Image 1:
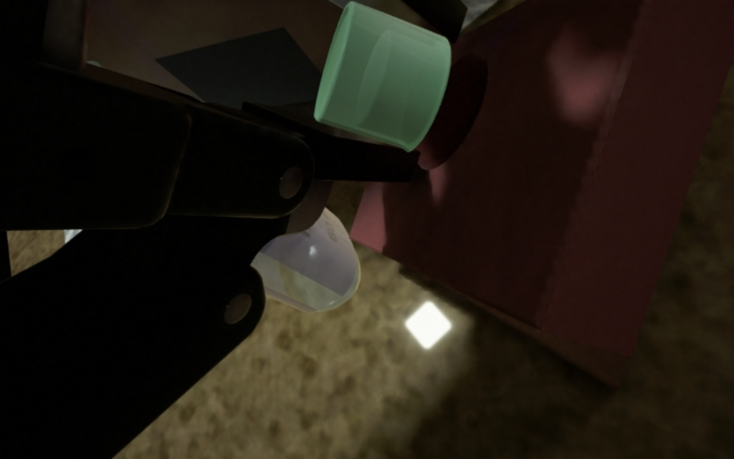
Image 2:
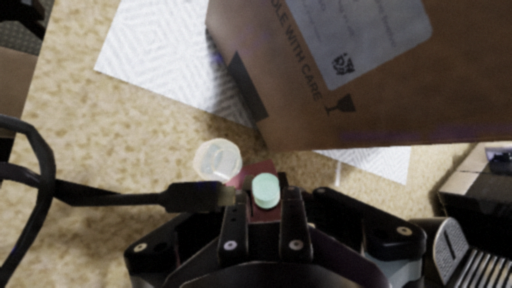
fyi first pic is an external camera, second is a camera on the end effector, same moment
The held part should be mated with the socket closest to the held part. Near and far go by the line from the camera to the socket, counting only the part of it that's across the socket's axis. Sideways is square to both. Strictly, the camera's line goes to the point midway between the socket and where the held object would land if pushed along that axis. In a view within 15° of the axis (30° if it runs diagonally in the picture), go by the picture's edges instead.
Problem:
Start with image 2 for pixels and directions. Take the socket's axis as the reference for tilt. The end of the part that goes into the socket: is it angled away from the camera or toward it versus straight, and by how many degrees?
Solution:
Toward the camera, 2°
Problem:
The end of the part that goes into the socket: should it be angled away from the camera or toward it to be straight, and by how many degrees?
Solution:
Away from the camera, 2°
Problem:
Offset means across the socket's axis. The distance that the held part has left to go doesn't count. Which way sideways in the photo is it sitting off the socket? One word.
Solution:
right
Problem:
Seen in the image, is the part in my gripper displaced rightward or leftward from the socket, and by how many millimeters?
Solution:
Rightward, 1 mm
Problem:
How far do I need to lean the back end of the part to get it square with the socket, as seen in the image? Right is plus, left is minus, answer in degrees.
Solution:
6°
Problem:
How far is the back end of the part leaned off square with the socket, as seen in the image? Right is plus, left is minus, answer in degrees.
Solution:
-6°
